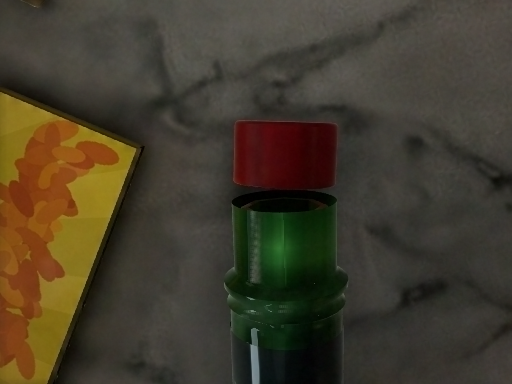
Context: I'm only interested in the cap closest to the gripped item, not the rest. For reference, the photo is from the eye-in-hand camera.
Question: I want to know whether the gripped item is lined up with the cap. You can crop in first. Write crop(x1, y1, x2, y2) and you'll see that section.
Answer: crop(130, 94, 420, 384)
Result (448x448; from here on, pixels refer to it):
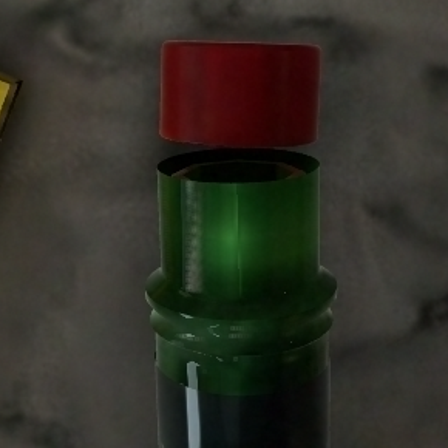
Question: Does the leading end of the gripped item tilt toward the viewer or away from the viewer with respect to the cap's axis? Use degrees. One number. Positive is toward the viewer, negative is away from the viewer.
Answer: 4
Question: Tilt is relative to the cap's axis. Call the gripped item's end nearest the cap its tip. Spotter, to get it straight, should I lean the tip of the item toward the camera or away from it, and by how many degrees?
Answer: Away from the camera, 4°
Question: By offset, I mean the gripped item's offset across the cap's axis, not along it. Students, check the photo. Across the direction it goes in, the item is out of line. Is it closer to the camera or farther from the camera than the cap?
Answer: Closer
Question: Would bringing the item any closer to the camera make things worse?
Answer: Yes
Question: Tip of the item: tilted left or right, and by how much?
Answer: Left by 3°
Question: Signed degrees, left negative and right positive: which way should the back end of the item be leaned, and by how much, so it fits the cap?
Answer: -3°
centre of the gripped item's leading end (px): (237, 163)
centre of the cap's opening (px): (238, 136)
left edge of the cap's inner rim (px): (162, 134)
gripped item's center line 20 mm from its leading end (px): (240, 300)
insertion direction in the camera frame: [0.03, -0.99, -0.14]
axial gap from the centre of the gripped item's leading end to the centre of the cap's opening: 2.7 mm
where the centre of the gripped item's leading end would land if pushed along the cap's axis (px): (238, 144)
